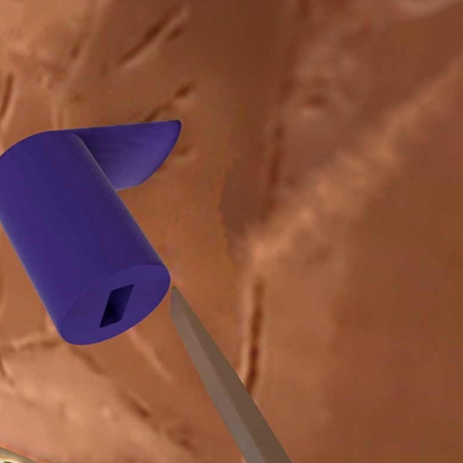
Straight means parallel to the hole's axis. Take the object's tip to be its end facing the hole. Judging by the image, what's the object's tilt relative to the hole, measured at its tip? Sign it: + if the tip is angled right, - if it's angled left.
2.3°

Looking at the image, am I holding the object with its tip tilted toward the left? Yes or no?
No

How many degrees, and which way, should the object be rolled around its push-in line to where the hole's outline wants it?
12.8° clockwise.

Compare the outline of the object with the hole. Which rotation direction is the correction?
Clockwise

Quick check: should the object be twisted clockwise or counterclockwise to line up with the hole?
clockwise

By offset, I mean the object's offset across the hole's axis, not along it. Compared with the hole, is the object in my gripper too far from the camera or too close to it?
It's too far from the camera.

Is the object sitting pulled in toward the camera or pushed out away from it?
Pushed out away from the camera, 3.0 mm.

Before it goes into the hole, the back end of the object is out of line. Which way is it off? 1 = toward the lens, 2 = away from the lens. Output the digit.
1

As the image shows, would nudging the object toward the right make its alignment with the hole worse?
Yes
